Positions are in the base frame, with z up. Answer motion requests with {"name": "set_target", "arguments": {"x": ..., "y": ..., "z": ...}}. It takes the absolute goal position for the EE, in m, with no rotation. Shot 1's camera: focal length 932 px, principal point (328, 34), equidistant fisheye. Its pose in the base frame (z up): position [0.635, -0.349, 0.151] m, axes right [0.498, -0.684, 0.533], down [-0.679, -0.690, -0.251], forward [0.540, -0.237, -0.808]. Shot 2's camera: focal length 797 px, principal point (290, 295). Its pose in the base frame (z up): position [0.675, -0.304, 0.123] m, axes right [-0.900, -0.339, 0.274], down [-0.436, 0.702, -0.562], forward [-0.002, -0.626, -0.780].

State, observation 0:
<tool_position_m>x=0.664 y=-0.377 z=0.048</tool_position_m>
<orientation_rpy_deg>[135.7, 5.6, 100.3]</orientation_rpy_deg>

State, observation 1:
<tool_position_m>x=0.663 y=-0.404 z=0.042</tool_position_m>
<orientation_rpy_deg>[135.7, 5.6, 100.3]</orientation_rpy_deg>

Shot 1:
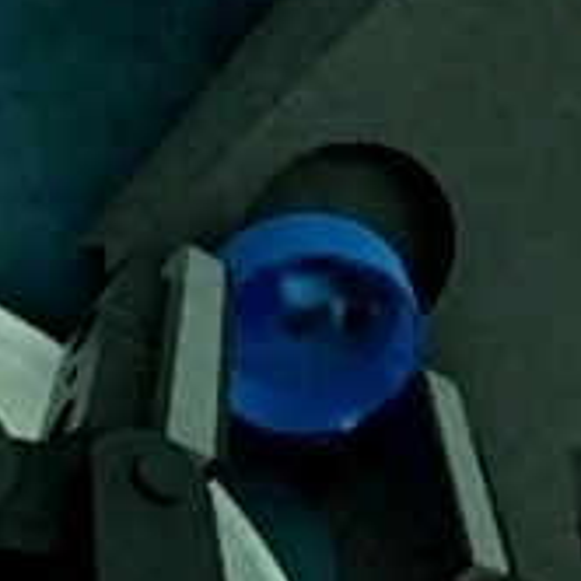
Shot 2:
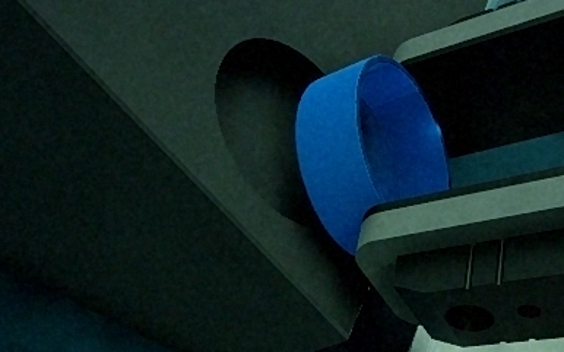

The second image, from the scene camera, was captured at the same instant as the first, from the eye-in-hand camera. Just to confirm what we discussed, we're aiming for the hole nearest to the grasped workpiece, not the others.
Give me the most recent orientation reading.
[135.7, 5.6, 100.3]

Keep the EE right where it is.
{"name": "set_target", "arguments": {"x": 0.663, "y": -0.404, "z": 0.042}}

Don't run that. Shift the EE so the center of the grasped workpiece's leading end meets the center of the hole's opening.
{"name": "set_target", "arguments": {"x": 0.673, "y": -0.405, "z": 0.044}}
